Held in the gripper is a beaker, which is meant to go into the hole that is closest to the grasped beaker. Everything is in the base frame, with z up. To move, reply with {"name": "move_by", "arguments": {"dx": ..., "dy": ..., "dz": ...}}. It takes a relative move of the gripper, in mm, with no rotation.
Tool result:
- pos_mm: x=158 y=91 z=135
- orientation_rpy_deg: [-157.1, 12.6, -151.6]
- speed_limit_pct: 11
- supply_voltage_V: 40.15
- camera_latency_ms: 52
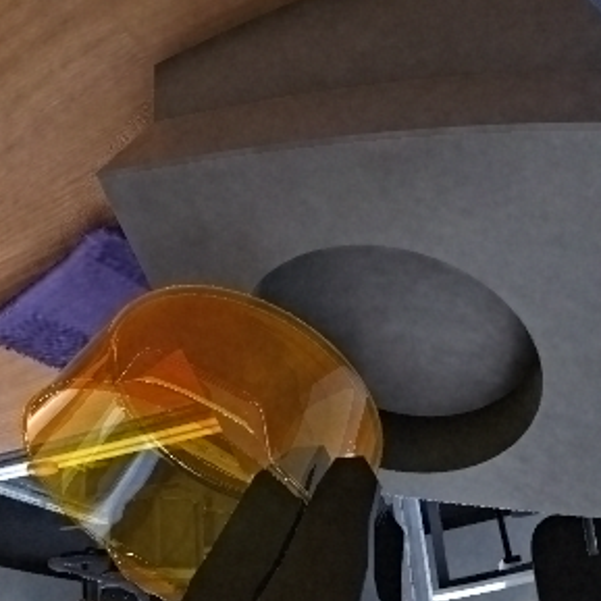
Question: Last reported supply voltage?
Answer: 40.15 V
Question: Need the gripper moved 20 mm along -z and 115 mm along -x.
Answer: {"name": "move_by", "arguments": {"dx": -115, "dy": 0, "dz": -20}}
